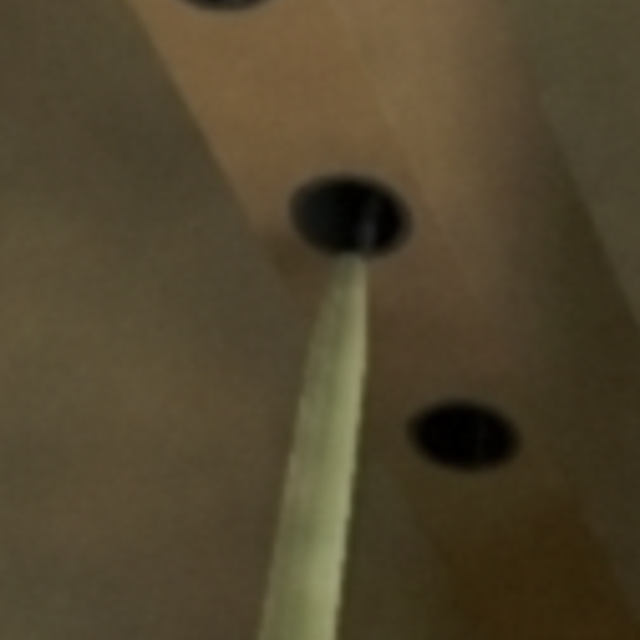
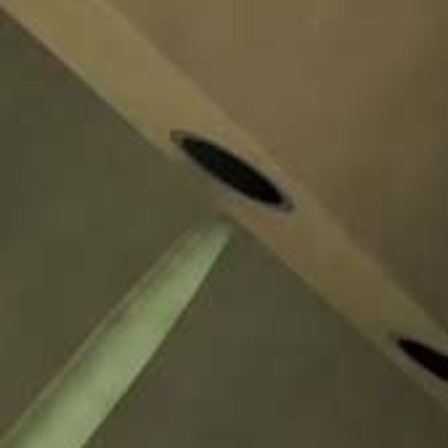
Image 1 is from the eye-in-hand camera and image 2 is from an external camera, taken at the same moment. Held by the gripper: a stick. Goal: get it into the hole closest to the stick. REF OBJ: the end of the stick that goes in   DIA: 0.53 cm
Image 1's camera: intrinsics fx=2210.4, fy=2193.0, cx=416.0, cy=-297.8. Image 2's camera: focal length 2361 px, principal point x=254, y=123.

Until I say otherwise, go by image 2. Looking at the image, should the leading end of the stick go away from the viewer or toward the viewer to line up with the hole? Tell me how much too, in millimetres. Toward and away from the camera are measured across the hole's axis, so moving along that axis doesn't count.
toward, 2.0 mm
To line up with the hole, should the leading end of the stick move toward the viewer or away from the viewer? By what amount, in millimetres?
toward, 2.0 mm
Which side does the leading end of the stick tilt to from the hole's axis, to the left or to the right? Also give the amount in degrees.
right, 5.8 deg
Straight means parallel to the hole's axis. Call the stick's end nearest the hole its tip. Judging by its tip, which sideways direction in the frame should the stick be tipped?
Left
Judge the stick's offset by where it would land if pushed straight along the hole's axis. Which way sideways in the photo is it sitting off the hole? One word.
right
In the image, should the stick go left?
Yes
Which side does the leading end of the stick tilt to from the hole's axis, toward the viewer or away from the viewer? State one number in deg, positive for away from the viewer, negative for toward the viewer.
+16.7
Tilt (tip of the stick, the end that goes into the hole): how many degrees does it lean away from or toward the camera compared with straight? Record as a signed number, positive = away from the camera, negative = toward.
16.7°
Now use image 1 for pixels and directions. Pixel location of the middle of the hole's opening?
x=350, y=217
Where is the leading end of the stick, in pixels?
x=350, y=260
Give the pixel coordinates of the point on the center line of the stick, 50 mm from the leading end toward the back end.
x=305, y=583
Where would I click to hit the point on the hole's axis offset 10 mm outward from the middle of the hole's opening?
x=337, y=291
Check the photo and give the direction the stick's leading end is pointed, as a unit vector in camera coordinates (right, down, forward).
[0.05, -0.29, 0.96]
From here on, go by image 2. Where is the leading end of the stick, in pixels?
x=224, y=217
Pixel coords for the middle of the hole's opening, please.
x=231, y=171
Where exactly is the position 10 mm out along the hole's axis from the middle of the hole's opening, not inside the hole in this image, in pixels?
x=172, y=264
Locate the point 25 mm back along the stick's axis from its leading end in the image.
x=59, y=420
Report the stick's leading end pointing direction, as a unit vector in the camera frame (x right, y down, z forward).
[0.55, -0.66, 0.51]
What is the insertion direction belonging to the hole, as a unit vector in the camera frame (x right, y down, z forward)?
[0.52, -0.82, 0.25]
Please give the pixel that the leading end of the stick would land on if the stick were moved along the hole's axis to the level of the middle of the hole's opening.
x=244, y=185
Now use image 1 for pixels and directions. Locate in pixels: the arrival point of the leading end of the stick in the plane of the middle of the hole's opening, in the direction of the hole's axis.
x=354, y=234
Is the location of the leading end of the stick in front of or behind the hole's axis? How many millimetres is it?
behind, 2.5 mm
